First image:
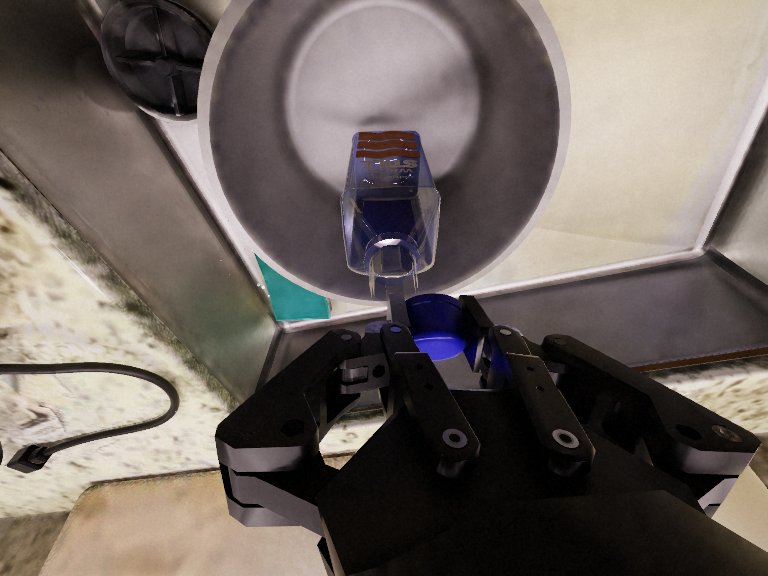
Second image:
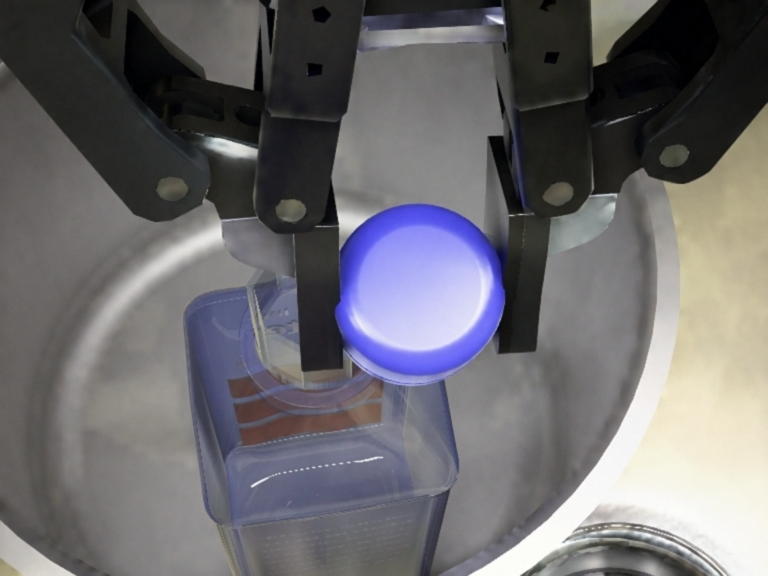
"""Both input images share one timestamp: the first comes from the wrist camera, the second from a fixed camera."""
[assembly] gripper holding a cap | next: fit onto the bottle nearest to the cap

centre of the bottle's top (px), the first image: (393, 287)
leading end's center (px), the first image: (430, 309)
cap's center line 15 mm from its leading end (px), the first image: (432, 336)
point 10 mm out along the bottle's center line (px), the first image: (394, 300)
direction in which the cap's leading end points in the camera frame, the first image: [0.01, -0.84, 0.54]
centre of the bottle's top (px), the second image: (311, 293)
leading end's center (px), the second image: (411, 303)
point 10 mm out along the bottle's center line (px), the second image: (310, 271)
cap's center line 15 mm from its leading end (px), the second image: (416, 292)
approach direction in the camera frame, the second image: [-0.02, 0.43, 0.90]
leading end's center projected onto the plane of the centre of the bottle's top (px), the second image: (409, 319)
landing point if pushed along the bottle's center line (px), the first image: (428, 299)
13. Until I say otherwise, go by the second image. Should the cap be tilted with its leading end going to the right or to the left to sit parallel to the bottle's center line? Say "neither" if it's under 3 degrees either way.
neither
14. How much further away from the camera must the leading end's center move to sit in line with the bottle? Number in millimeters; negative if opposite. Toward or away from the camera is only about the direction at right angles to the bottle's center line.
5
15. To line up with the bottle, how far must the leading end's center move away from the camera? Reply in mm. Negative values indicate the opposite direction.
5
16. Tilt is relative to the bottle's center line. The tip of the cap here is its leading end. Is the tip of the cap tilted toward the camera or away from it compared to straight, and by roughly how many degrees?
Away from the camera, 17°
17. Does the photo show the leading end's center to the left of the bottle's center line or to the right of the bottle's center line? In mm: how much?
19 mm right
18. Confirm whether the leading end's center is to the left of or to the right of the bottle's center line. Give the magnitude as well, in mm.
19 mm right
